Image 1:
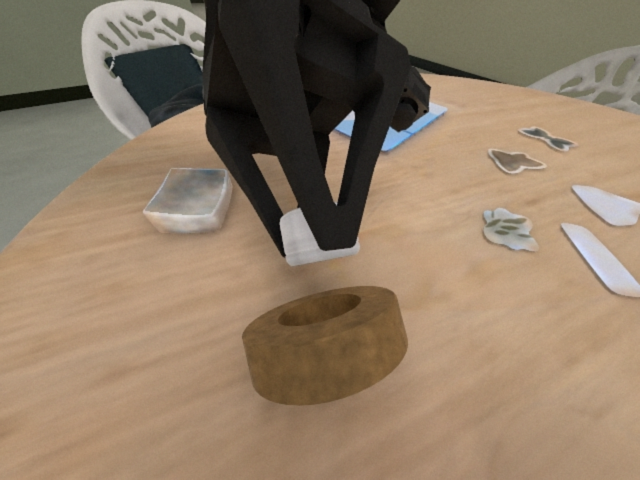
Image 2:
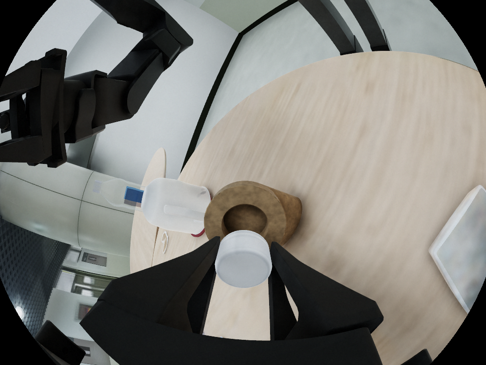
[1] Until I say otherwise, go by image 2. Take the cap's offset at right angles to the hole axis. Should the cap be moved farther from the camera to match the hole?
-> No
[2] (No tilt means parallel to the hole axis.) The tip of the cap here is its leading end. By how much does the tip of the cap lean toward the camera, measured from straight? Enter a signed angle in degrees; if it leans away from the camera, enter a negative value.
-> 4°
